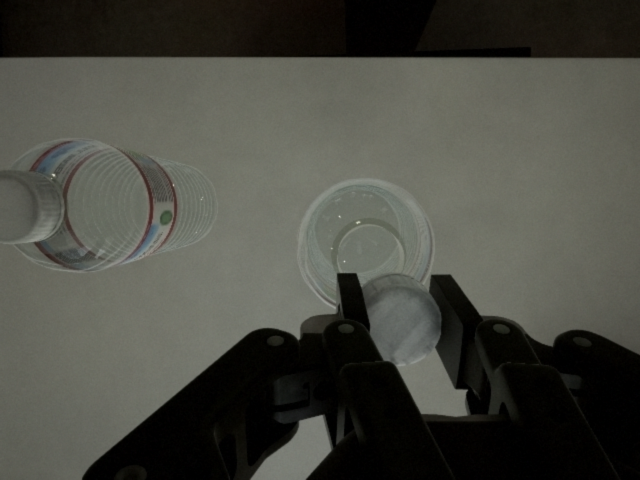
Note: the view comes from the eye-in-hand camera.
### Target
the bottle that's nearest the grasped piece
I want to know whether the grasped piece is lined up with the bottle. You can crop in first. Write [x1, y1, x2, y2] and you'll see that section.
[270, 140, 510, 380]
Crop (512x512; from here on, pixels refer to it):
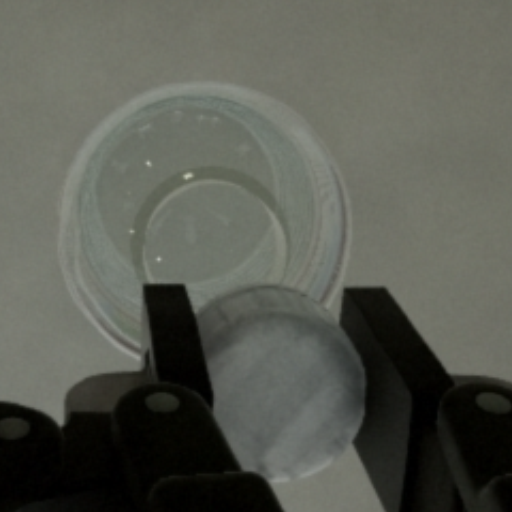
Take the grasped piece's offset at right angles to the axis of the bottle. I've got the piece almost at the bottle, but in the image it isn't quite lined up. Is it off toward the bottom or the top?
bottom
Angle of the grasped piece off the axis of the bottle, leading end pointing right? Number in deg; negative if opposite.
-4
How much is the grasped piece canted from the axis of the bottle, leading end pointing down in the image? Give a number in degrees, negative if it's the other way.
-8
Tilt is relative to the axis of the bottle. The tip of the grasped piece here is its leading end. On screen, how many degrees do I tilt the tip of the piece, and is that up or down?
8°, down
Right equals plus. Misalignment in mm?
7.2 mm
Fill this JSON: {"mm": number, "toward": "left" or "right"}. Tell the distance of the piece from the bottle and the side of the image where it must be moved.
{"mm": 7.2, "toward": "left"}
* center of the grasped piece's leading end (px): [261, 366]
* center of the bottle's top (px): [210, 246]
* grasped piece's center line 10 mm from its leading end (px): [272, 388]
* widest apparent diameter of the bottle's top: 162 px
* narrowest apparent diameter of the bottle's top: 159 px
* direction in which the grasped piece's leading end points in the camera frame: [-0.03, -0.21, 0.98]
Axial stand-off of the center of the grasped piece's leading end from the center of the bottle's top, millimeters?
Can't tell exactly when looking along the axis: roughly 19 to 40 mm. A side view would help.
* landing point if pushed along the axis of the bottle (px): [249, 338]
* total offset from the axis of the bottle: 18.7 mm
